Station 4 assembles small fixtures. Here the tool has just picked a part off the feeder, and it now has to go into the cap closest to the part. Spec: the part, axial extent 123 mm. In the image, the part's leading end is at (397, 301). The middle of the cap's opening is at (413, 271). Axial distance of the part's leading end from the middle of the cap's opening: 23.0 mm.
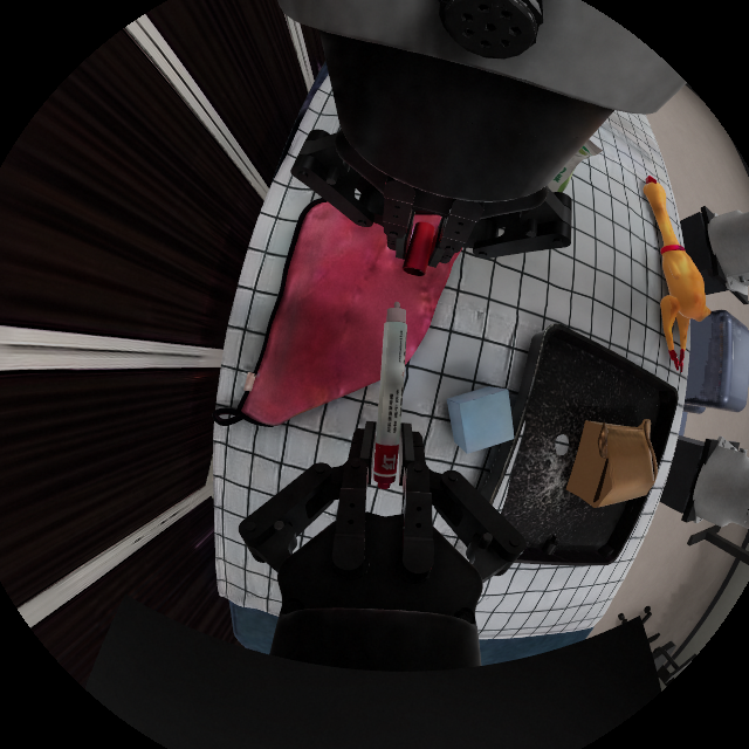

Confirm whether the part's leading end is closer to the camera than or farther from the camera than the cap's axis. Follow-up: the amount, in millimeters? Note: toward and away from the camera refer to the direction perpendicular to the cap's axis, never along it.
Hard to tell from this view: somewhere between 2.0 mm closer and 9.0 mm farther. I'd look again from closer, or from another side.
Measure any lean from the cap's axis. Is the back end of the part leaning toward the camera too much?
Yes
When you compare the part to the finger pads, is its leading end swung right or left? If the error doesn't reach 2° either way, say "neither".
neither
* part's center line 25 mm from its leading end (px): (394, 338)
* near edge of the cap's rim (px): (414, 268)
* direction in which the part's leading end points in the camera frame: [0.07, -1.00, 0.04]
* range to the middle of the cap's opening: 20.2 cm
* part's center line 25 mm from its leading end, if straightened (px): (387, 337)
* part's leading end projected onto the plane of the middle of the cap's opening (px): (405, 269)
